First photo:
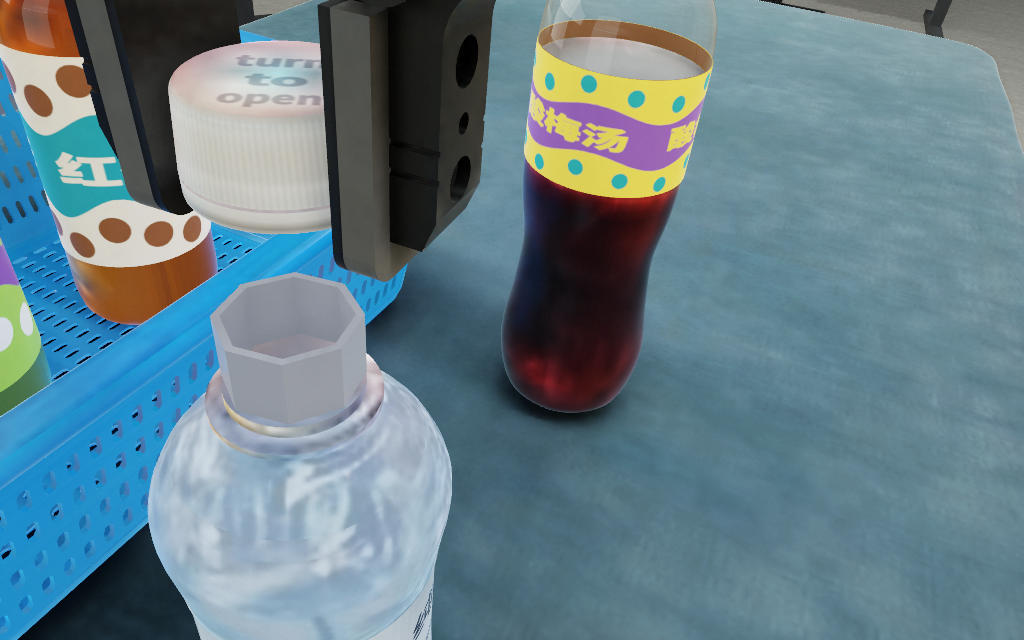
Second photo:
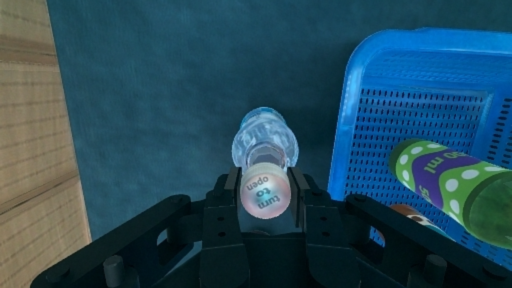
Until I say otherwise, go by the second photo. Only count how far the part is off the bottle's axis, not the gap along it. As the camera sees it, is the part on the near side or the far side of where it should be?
the far side
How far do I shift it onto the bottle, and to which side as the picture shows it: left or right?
1.8 mm to the right
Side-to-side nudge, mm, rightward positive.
1.8 mm
